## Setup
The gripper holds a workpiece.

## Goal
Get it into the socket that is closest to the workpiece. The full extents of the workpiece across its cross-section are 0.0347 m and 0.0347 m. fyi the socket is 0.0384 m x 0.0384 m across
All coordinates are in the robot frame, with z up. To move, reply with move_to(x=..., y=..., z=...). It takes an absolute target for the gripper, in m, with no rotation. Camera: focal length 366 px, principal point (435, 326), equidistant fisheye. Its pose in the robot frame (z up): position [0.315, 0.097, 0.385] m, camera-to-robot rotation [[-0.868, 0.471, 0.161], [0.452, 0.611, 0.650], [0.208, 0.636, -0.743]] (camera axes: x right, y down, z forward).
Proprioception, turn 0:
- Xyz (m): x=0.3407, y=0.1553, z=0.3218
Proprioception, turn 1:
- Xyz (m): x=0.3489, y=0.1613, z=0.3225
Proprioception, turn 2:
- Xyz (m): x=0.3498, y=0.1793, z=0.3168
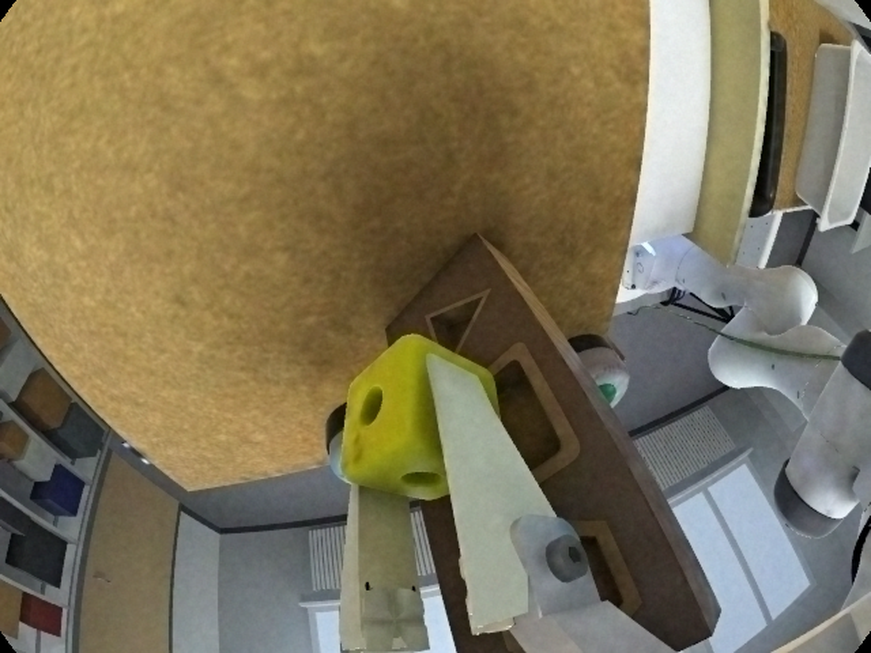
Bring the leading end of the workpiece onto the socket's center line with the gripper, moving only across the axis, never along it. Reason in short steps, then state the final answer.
Now at x=0.3498, y=0.1793, z=0.3168
Move by x=-0.0062, y=-0.0022, z=-0.0006
x: 0.3498 - 0.0062 = 0.3436
y: 0.1793 - 0.0022 = 0.1771
z: 0.3168 - 0.0006 = 0.3162
Answer: move_to(x=0.3436, y=0.1771, z=0.3162)

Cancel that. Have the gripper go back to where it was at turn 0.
move_to(x=0.3407, y=0.1553, z=0.3218)
